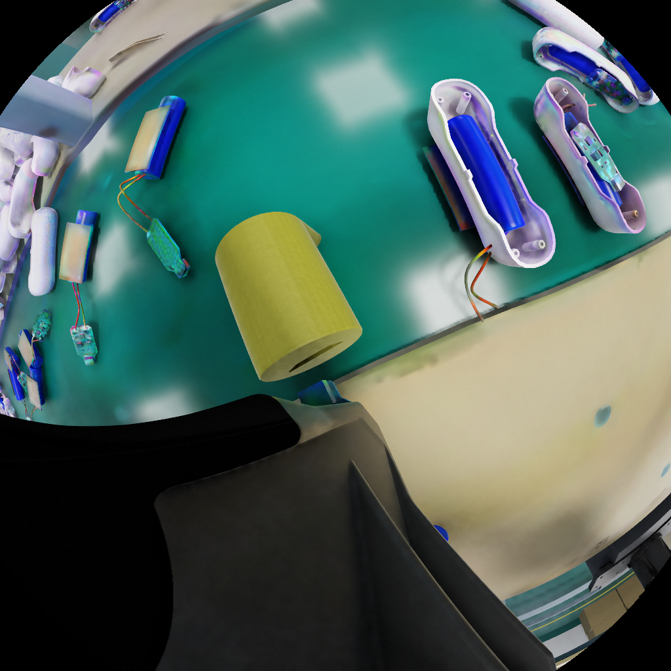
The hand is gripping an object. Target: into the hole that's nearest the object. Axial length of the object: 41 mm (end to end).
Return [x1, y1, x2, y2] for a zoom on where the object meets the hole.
[200, 290, 370, 460]
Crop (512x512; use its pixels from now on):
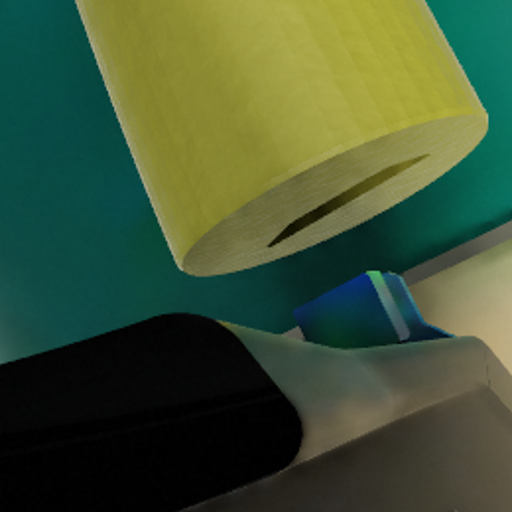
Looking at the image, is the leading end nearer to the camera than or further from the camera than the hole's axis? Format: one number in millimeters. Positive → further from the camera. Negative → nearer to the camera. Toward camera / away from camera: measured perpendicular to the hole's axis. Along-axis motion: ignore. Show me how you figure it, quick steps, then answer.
Leading end at (336, 289), hole at (338, 202)
Gap along the axis ≈ 9.3 mm
Pushed straight in, it lands at (297, 206)
Its miss has a component of 13.9 px nearer to the camera
Scale that way ≈ 2.05 px/mm
Offset = 13.9 / 2.05 = 6.8 mm
=> -6.8
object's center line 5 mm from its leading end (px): (359, 335)
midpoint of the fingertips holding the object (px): (392, 420)
